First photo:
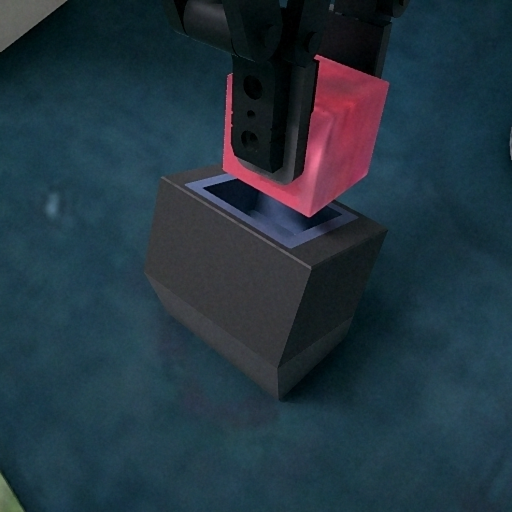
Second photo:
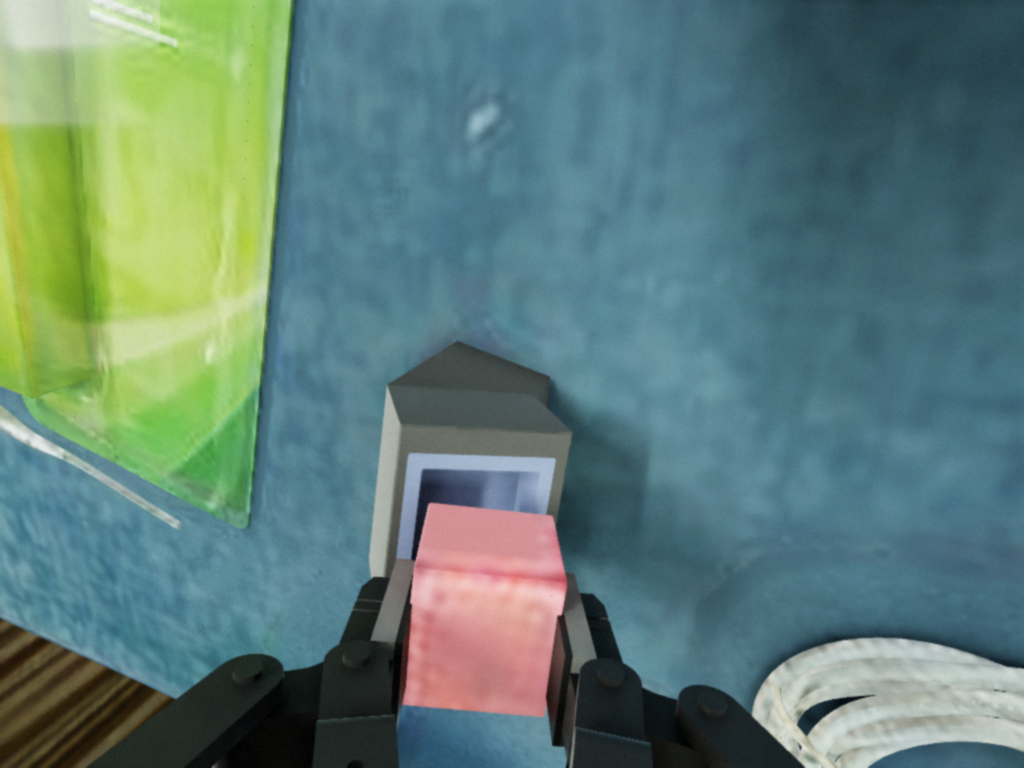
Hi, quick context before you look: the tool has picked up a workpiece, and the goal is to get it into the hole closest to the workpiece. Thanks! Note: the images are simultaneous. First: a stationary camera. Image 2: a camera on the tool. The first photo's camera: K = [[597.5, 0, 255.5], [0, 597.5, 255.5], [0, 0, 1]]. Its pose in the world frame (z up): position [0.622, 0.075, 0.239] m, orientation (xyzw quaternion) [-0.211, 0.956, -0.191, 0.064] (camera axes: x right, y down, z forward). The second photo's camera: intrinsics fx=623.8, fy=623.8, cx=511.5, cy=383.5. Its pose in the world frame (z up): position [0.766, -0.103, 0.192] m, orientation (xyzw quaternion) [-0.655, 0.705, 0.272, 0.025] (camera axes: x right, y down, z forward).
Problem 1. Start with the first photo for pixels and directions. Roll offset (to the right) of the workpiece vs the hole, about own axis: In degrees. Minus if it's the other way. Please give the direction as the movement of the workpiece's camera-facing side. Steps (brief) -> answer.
Across its leading end, its midline runs from (254, 151) to (340, 195)
Matched to the hole, that would run from (255, 151) to (339, 195)
So it's rolled about 1° to the right
Answer: 1
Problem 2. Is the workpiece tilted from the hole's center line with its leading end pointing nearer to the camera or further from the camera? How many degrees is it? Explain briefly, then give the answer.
If it were straight, the workpiece would be seen about 69° from end-on
It's seen about 57° from end-on
Its rear end leans 69 - 57 = 12° nearer to the camera, so its leading end points further from the camera
Answer: 12° further
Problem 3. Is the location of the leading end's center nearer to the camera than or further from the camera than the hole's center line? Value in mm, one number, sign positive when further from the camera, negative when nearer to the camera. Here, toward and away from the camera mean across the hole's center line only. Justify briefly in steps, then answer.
The first photo: leading end at (295, 172), hole at (274, 201)
The second photo: leading end at (483, 567), hole at (474, 528)
Let g be the gap along the axis, d the offset away from the first photo's camera, and s the offset to the right in the first photo
s ≈ 4.4 mm
In the first photo it looks 11.4 mm out along the axis: 0.91 g + 0.41 d = 11.4
In the second photo it looks -2.1 mm across the axis (right is positive): 1.0 d + 0.01 s = -2.1
Solving: g = 13.5 mm, d = -2.1 mm
Answer: -2.1
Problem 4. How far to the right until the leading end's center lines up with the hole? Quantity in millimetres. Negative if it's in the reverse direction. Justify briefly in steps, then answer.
Leading end at (295, 172), hole at (274, 201)
Gap along the axis ≈ 13.4 mm
Pushed straight in, it lands at (285, 207)
Its miss has a component of 12.5 px to the right
Scale that way ≈ 2.84 px/mm
Offset = 12.5 / 2.84 = 4.4 mm
Answer: -4.4
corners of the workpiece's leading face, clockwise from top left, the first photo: (221, 170), (284, 134), (367, 174), (309, 218)
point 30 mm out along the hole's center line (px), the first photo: (297, 120)
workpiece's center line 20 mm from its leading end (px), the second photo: (482, 609)
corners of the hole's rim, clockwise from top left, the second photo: (422, 468), (540, 471), (521, 582), (407, 585)
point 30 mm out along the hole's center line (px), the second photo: (500, 585)
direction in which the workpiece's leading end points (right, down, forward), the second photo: [-0.03, -0.25, 0.97]
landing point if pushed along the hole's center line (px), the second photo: (473, 543)
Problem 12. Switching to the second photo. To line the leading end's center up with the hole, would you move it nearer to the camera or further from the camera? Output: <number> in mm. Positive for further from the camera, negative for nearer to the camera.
-4.4
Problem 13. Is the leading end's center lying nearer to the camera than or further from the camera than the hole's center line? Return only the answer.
further
